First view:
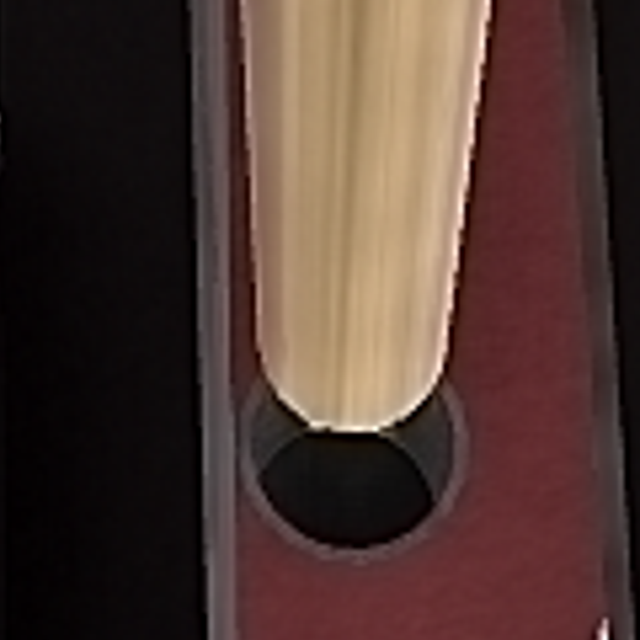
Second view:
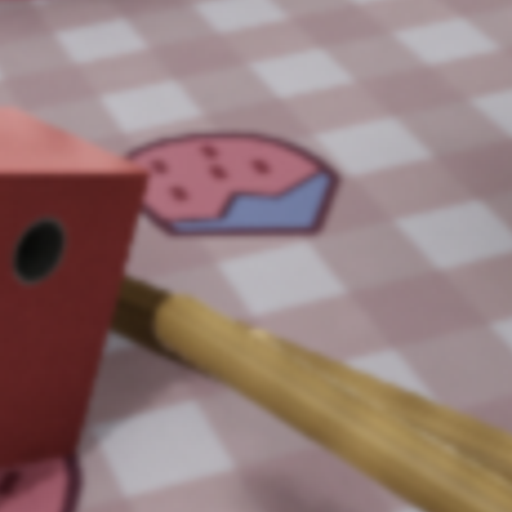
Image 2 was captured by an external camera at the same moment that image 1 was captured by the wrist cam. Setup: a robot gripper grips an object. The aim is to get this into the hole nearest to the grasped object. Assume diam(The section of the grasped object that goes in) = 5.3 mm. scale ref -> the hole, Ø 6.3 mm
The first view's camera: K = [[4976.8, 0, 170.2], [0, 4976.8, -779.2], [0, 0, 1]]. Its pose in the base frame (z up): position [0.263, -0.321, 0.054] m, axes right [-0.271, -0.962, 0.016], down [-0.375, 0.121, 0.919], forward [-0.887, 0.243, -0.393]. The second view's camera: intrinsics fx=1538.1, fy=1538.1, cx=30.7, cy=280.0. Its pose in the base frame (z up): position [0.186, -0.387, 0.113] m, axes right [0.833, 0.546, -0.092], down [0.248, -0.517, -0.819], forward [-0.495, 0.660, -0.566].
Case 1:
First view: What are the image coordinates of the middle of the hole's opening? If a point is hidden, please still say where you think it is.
[352, 444]

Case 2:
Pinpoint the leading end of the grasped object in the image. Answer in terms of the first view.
[351, 352]

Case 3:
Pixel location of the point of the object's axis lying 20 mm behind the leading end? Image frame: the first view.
[360, 133]

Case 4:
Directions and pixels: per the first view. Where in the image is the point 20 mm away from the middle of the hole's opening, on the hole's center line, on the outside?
[370, 322]

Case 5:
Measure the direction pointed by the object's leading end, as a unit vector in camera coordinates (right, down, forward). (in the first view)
[0.02, 0.47, 0.88]

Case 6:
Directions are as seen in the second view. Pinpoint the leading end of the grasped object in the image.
[167, 314]

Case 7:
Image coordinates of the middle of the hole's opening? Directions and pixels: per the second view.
[39, 251]

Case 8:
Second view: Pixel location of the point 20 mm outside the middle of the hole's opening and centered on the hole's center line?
[185, 330]

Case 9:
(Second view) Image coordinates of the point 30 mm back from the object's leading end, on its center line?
[438, 481]

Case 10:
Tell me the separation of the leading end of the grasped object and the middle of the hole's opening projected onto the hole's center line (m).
0.0172 m

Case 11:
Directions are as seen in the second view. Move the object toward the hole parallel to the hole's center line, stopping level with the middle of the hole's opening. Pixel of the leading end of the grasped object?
[42, 246]

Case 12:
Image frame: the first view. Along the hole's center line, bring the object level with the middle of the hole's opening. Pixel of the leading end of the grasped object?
[338, 454]

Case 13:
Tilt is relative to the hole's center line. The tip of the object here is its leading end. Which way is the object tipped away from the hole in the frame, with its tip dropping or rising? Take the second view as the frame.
rising

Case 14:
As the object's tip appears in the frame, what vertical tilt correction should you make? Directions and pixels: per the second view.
Tip tilted down

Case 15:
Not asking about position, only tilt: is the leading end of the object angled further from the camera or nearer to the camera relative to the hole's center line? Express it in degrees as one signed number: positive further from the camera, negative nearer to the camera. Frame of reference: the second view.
-3.8

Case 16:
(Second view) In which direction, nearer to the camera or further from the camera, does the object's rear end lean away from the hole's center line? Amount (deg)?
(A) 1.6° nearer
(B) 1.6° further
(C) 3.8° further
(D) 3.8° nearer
C
